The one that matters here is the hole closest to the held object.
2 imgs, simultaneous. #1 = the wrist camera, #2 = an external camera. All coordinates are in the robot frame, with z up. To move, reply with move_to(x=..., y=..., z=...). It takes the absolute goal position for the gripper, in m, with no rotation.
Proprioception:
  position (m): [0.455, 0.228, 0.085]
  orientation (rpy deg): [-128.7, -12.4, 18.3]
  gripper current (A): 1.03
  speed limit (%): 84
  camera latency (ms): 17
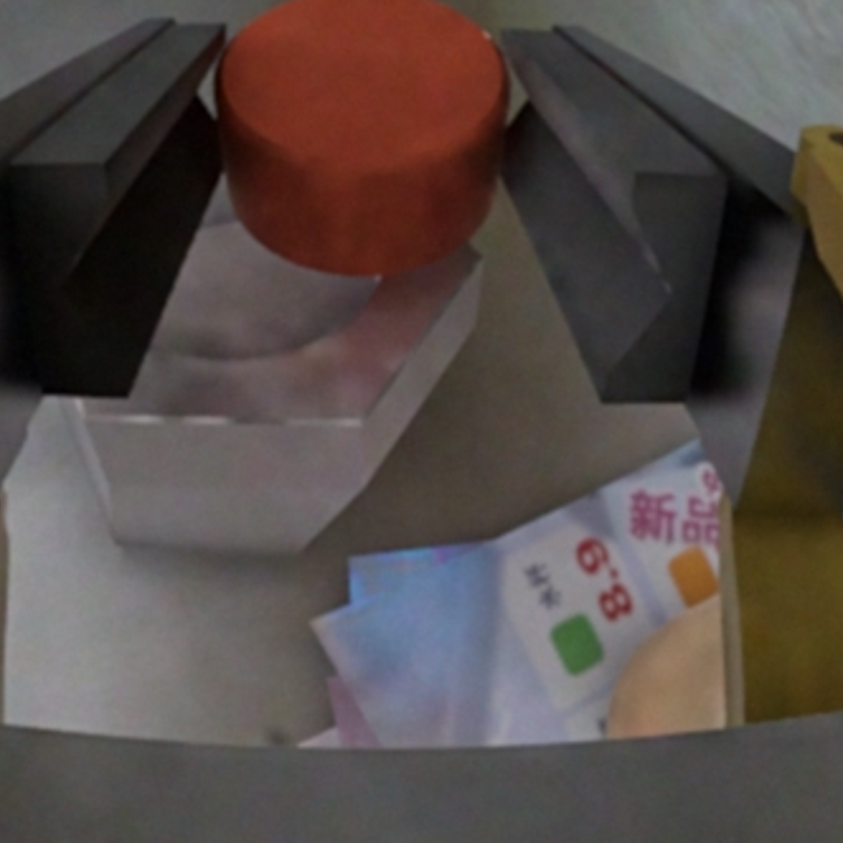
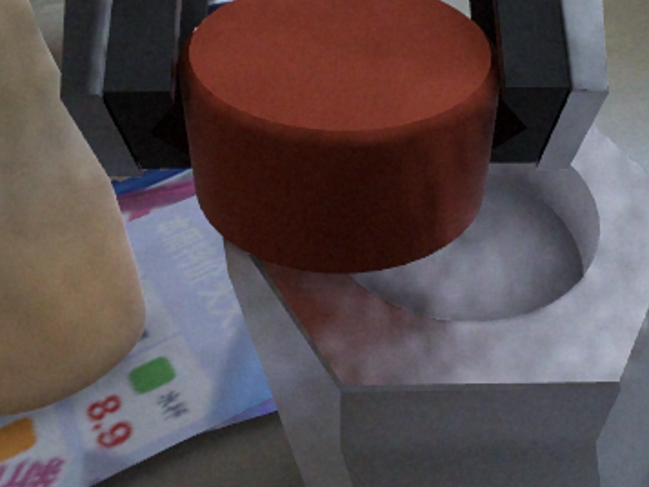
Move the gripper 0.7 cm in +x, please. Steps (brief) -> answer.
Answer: Now at [0.455, 0.228, 0.085]
Move by [0.007, 0.000, 0.000]
x: 0.455 + 0.007 = 0.462
y: 0.228 + 0.000 = 0.228
z: 0.085 + 0.000 = 0.085
Final answer: move_to(x=0.462, y=0.228, z=0.085)
